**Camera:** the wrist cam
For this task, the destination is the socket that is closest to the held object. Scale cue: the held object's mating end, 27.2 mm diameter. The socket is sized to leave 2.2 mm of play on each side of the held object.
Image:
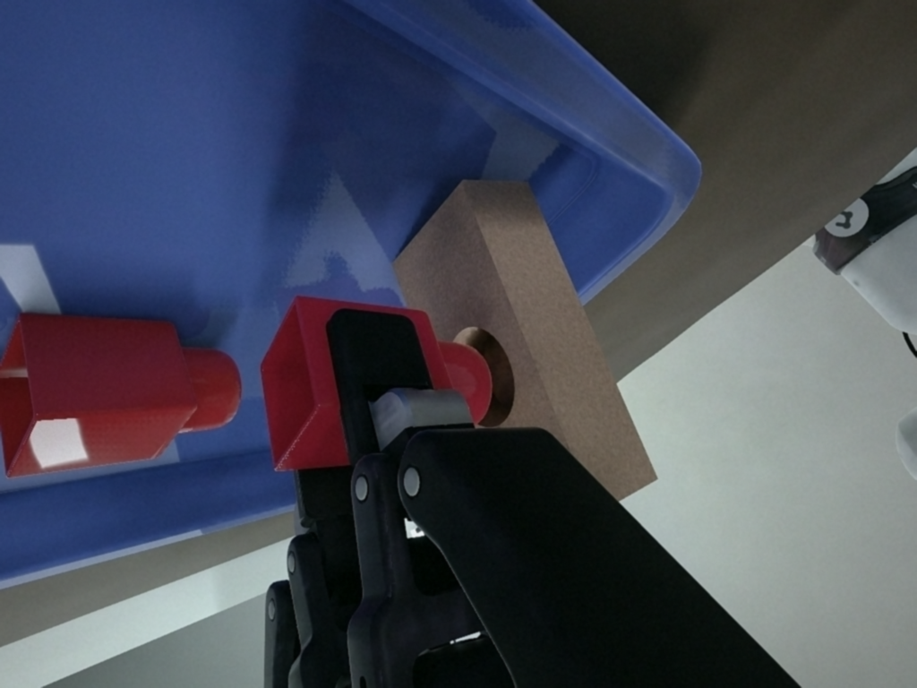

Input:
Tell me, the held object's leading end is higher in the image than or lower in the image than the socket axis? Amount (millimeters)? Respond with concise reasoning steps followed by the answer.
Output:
Leading end at [470, 387], socket at [478, 377]
Gap along the axis ≈ 4.1 mm
Pushed straight in, it lands at [480, 384]
Its miss has a component of 7.5 px down in the image
Scale that way ≈ 3.23 px/mm
Offset = 7.5 / 3.23 = 2.3 mm
=> 2.3 mm lower
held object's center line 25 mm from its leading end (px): [399, 386]
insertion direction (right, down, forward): [0.79, -0.16, 0.60]
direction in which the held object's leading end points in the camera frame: [0.80, 0.06, 0.60]
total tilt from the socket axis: 13°
